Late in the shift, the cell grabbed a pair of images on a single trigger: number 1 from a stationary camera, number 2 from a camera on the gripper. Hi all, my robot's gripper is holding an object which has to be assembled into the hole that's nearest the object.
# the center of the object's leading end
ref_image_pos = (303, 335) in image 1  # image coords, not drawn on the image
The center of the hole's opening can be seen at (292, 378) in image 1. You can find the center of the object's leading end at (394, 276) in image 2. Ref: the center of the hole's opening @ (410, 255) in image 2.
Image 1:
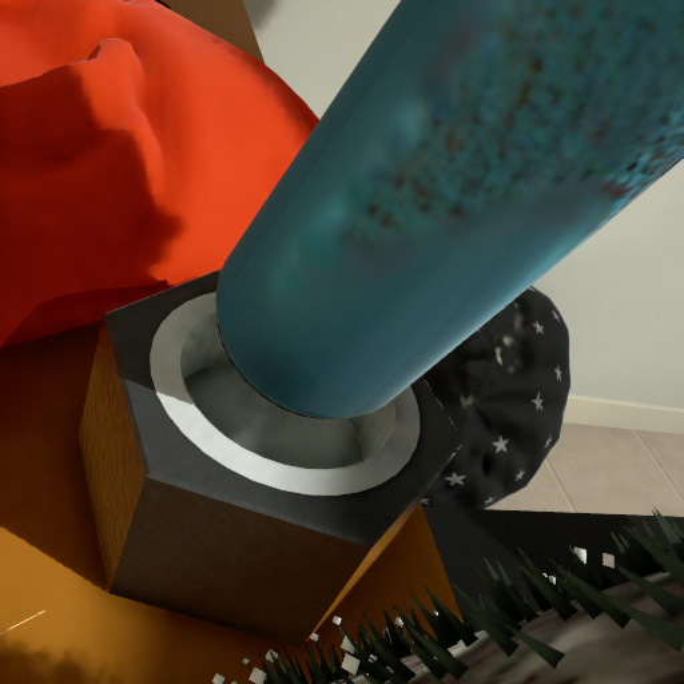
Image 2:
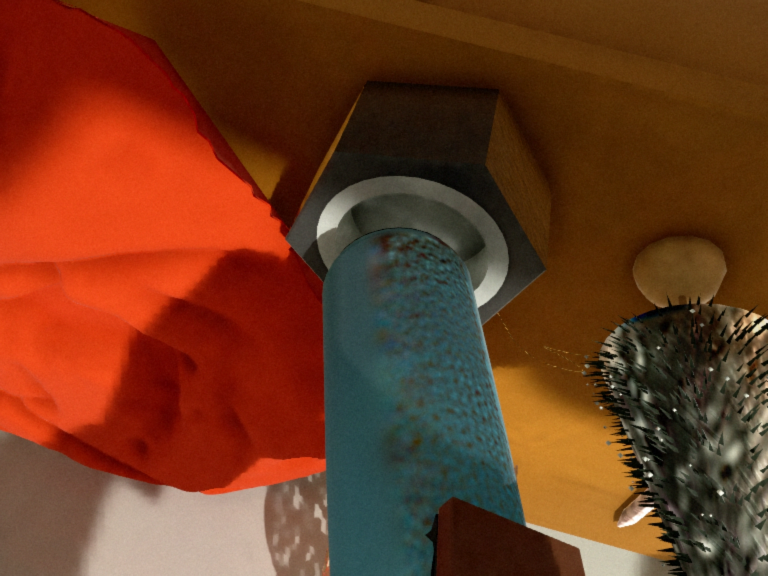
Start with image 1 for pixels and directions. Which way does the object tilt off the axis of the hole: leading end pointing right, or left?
left
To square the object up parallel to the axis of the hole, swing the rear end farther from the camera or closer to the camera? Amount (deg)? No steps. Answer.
farther, 12 deg
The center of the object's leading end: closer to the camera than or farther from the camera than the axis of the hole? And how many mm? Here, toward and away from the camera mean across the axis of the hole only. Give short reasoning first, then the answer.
Image 1: leading end at (303, 335), hole at (292, 378)
Image 2: leading end at (394, 276), hole at (410, 255)
Let g be the gap along the axis, d the offset away from image 1's camera, and s the offset to the right in image 1
s ≈ -1.7 mm
In image 1 it looks 9.0 mm out along the axis: 0.76 g + 0.65 d = 9.0
In image 2 it looks -2.7 mm across the axis (right is positive): -0.9 d + 0.43 s = -2.7
Solving: g = 10.0 mm, d = 2.2 mm
So: farther, 2.2 mm
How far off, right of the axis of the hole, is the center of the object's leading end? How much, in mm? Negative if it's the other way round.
-1.7
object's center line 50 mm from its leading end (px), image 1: (451, 172)
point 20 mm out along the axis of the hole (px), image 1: (325, 307)
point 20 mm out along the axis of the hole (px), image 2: (396, 303)
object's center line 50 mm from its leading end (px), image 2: (412, 418)
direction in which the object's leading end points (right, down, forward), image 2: [-0.07, -0.70, 0.71]
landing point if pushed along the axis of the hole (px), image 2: (401, 254)
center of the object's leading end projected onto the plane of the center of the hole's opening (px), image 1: (288, 369)
